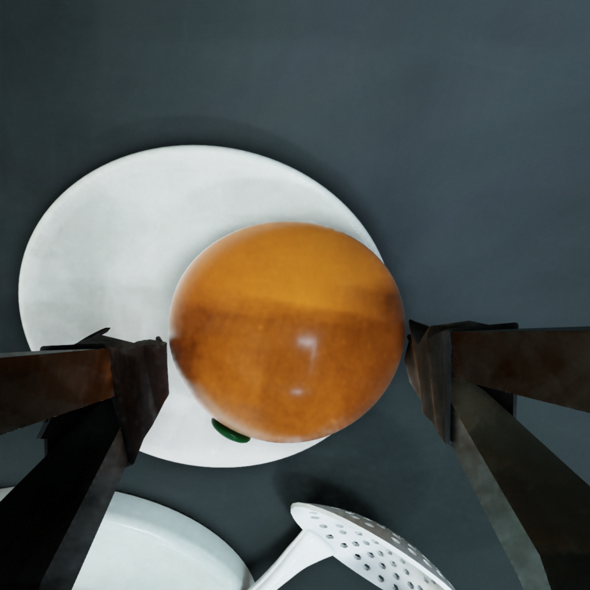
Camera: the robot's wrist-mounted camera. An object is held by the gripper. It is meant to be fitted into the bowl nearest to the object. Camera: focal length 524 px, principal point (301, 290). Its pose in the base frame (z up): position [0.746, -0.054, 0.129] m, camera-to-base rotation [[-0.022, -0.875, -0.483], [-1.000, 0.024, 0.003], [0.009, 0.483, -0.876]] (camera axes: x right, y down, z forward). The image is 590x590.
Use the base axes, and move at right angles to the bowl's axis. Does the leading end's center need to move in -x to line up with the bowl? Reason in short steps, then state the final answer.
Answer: Move right ≈ -19.8 mm, along [-0.19, -0.98, 0.00]
Move away from the camera ≈ 9.8 mm, along [-0.98, 0.19, 0.00]
x: -19.8 × -0.19 + 9.8 × -0.98 = -5.8 mm
Answer: yes

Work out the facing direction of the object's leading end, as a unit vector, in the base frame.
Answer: [-0.01, 0.02, -1.00]

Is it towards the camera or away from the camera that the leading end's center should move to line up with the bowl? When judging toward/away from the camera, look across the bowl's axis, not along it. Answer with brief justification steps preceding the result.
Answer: Leading end at (287, 328), bowl at (209, 331)
Gap along the axis ≈ 8.6 mm
Pushed straight in, it lands at (288, 310)
Its miss has a component of 31.0 px towards the camera
Scale that way ≈ 3.17 px/mm
Offset = 31.0 / 3.17 = 9.8 mm
Answer: away

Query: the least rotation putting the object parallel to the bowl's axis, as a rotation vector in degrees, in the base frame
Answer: [-1, 0, 0]

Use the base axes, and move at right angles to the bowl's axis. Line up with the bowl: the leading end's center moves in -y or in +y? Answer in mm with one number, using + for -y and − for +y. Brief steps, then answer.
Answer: Move right ≈ -19.8 mm, along [-0.19, -0.98, 0.00]
Move away from the camera ≈ 9.8 mm, along [-0.98, 0.19, 0.00]
y: -19.8 × -0.98 + 9.8 × 0.19 = 21.3 mm
Answer: -21.3

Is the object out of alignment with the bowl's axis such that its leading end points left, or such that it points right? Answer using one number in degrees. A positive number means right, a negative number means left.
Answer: -1

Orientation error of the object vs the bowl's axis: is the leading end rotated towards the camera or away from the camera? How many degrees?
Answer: 1 degree away

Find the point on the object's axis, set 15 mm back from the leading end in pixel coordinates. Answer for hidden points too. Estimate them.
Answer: (288, 365)

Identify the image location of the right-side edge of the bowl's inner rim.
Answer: (373, 353)

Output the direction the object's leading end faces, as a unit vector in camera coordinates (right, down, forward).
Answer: [-0.03, -0.48, 0.88]

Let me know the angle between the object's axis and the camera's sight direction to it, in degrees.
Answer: 33

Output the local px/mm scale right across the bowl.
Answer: 3.8

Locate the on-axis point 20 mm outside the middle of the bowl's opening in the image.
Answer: (197, 378)

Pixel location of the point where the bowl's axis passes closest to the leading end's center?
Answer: (204, 349)
